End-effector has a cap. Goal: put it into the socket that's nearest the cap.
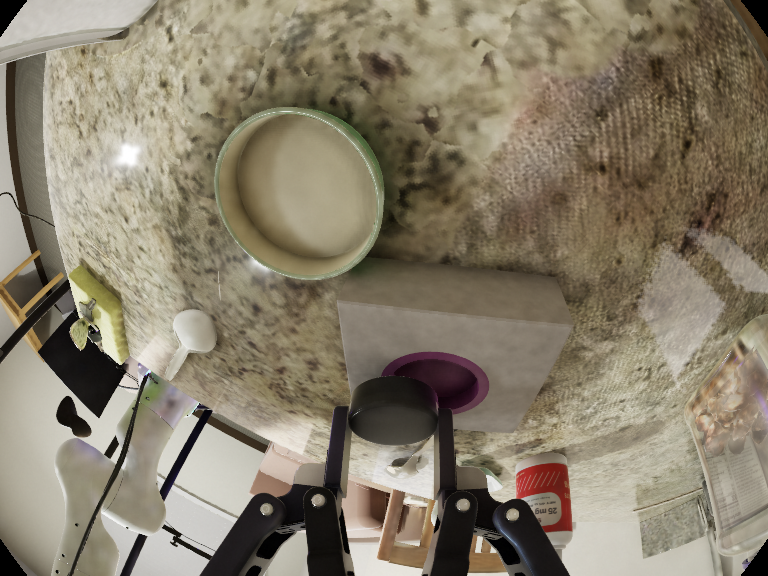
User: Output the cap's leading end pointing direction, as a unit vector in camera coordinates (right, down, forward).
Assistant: [0.04, -0.59, 0.81]

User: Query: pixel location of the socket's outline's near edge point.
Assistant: (440, 359)

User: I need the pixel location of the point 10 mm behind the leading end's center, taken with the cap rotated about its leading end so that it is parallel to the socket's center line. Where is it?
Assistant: (390, 419)

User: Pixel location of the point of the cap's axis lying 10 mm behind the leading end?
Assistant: (393, 419)

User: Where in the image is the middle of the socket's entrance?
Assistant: (434, 388)

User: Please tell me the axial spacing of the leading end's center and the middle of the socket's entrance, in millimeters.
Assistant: 8.1 mm

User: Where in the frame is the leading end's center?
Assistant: (394, 401)

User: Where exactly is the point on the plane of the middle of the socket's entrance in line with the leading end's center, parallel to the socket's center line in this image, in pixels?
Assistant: (397, 387)

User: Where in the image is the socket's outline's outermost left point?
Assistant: (390, 381)

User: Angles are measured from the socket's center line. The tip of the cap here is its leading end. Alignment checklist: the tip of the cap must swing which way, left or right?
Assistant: right

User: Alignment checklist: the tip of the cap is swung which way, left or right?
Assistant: left

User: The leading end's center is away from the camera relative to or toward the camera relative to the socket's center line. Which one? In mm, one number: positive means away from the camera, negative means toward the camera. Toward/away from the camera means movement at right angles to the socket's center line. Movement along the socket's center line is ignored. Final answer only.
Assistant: 3.7

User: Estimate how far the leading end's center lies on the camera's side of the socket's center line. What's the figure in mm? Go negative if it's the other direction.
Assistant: -3.7

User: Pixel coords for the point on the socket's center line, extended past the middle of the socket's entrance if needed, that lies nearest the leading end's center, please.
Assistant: (432, 402)
